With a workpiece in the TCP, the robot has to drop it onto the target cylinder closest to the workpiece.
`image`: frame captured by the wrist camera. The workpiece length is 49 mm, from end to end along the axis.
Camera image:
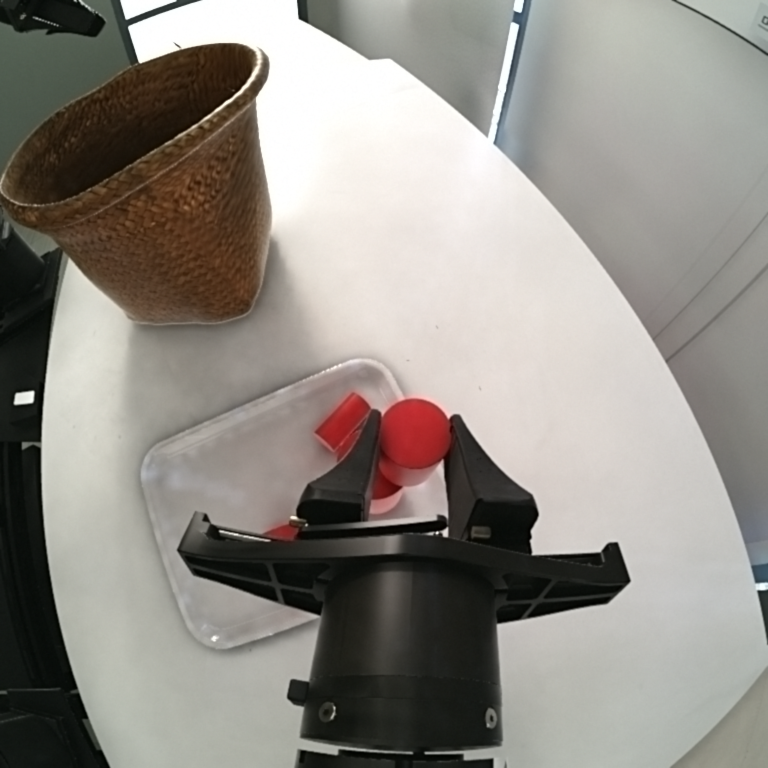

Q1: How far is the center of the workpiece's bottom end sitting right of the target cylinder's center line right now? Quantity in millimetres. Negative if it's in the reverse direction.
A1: 19.5

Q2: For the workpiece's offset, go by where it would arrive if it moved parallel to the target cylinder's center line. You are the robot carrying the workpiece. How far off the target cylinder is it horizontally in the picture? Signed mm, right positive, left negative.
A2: +19.5 mm

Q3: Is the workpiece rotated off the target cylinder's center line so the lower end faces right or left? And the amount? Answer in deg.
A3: Right, 0.1°

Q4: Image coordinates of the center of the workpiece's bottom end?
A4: (407, 457)

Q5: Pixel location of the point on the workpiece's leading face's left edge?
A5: (377, 457)

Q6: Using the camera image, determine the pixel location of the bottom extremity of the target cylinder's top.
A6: (373, 500)

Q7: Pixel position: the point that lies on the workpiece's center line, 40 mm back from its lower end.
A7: (413, 437)

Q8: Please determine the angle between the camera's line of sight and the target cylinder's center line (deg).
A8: 13.4°

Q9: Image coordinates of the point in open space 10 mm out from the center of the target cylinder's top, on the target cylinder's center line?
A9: (374, 458)

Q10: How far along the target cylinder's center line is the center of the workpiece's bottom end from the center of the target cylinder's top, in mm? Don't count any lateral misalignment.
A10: Unclear from nearly end-on: about 0 to 8 mm. A look from the side would help.

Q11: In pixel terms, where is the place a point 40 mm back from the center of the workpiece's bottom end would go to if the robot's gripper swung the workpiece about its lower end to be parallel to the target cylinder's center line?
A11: (413, 437)

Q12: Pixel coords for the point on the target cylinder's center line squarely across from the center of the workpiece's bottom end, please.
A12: (374, 460)

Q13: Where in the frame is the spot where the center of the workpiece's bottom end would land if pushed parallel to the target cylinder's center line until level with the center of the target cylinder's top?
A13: (407, 459)

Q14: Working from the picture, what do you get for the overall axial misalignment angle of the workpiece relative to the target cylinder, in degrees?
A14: 0.2°
